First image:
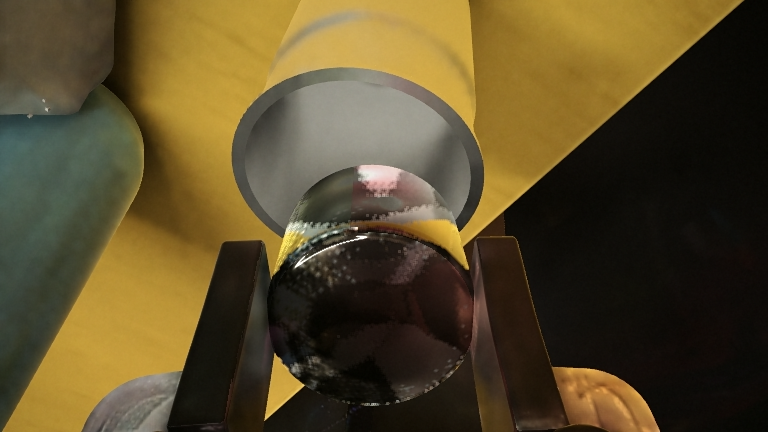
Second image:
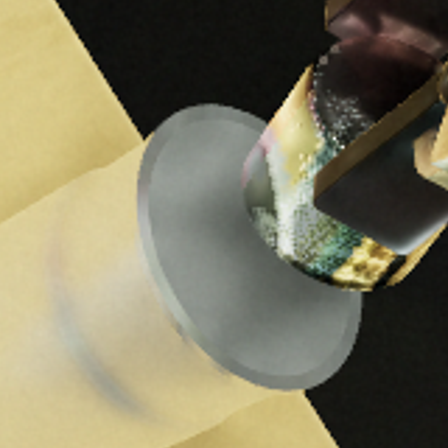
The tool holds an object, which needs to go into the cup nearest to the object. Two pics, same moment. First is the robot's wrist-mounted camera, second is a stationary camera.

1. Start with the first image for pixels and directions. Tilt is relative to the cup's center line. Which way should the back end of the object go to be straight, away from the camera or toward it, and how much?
Away from the camera, 21 degrees.

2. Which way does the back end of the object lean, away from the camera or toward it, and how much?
Toward the camera, 21 degrees.

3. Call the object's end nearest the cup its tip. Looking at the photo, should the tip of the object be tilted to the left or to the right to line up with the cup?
To the right.

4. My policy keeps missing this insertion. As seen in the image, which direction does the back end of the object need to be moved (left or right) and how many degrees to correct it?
Left, 3 degrees

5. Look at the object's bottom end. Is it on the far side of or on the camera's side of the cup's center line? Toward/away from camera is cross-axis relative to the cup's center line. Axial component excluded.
far side

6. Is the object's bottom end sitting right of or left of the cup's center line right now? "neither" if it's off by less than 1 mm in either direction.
right

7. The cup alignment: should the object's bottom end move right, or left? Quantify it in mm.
left, 5.7 mm

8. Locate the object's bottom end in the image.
[372, 245]

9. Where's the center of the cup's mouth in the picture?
[357, 178]

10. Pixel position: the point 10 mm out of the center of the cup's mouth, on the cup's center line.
[351, 207]

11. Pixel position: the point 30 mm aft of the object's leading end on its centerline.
[371, 321]

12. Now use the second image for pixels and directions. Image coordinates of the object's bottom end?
[331, 210]

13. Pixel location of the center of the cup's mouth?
[250, 247]

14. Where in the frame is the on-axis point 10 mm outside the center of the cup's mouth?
[286, 228]

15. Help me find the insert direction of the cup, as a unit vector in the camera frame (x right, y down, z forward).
[-0.67, 0.35, 0.65]

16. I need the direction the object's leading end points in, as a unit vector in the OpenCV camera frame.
[-0.39, 0.57, 0.72]

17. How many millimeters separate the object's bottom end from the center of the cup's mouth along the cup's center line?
15.6 mm

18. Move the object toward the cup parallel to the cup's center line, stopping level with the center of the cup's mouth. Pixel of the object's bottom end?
[274, 240]

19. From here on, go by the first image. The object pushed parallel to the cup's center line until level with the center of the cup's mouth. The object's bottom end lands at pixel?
[378, 197]
